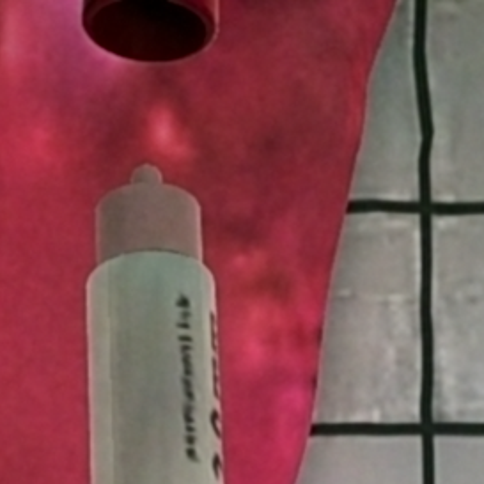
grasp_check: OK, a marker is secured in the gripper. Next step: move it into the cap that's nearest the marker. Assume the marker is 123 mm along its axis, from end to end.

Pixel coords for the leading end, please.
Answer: (146, 167)
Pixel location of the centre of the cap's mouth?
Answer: (148, 30)
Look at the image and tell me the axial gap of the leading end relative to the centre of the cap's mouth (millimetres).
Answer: 16.0 mm
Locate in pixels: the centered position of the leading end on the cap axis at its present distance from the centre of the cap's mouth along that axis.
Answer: (142, 158)
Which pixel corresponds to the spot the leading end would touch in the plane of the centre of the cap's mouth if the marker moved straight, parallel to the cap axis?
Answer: (152, 40)
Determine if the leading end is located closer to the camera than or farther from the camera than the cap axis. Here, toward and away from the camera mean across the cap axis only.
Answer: farther
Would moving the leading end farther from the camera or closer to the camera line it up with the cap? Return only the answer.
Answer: closer
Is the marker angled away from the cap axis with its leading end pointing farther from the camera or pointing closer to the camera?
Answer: farther
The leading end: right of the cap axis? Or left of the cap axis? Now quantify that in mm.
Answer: right, 0.6 mm
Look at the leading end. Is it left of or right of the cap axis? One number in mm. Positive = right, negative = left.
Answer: 0.6
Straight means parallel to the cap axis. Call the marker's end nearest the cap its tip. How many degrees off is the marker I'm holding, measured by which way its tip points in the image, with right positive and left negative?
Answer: -5°
